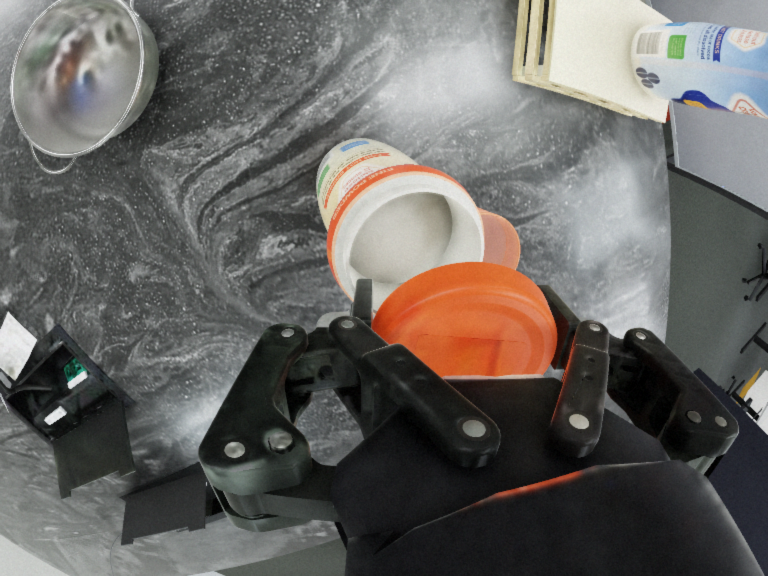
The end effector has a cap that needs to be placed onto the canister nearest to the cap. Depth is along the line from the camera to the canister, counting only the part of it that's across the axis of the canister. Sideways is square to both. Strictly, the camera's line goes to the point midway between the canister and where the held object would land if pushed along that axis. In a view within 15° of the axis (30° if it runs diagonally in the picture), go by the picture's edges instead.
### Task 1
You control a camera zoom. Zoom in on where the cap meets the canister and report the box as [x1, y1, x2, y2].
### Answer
[250, 150, 620, 520]
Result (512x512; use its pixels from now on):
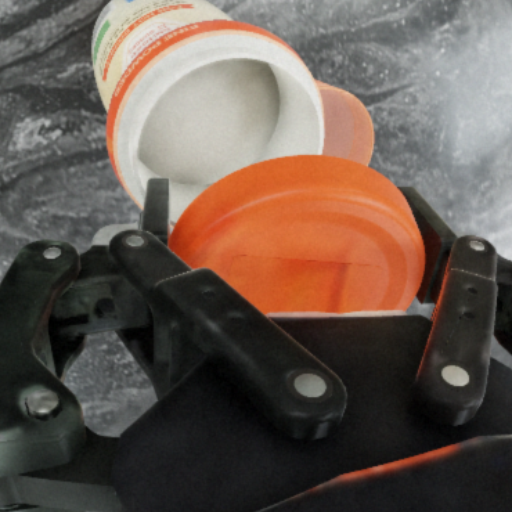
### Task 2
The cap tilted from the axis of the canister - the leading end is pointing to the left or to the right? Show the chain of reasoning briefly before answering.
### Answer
Leading end at (293, 261)
10 mm back along its center line: (298, 286)
If it were straight, that would be at (306, 281)
The difference has a component of 9.9 px to the left
At about 3.61 px/mm, that's 9.9 / 3.61 = 2.7 mm
Its back end leans asin(2.7 / 10) = 16° that way, so its leading end points to the right
=> Right
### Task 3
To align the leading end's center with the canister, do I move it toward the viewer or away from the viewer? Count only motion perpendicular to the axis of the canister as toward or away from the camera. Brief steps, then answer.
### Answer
Leading end at (293, 261), canister at (233, 152)
Gap along the axis ≈ 31.8 mm
Pushed straight on, it lands at (257, 207)
Its miss has a component of 58.8 px away from the viewer
Scale that way ≈ 2.55 px/mm
Offset = 58.8 / 2.55 = 23.1 mm
=> Toward
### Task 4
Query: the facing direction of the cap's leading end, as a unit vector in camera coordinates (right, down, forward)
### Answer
[0.01, -0.60, 0.80]
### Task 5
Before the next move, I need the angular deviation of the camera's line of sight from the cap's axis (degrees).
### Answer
46 degrees
